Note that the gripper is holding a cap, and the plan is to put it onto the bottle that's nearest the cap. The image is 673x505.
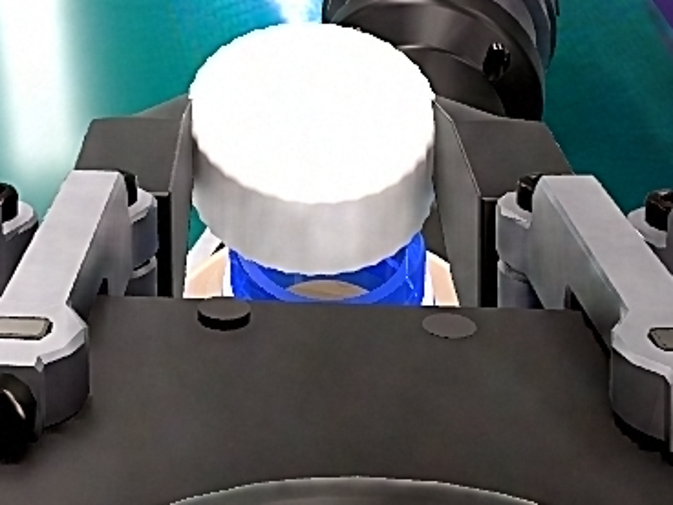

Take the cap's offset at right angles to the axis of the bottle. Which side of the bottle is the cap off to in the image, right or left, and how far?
Left, 2.3 mm
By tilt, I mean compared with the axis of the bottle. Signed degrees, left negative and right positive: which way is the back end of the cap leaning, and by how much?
+2°
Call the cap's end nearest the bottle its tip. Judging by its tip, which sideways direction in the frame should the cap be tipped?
Right
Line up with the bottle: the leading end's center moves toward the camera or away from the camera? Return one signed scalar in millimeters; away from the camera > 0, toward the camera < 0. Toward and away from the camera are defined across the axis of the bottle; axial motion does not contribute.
8.6
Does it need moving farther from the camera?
Yes.
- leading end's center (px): x=310, y=177
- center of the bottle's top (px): x=326, y=234
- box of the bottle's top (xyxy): [233, 165, 421, 310]
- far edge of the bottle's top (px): x=324, y=165
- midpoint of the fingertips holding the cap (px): x=309, y=112
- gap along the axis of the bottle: 21.2 mm
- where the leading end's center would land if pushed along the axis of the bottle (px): x=312, y=277
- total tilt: 2 degrees
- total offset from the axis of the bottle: 9.0 mm
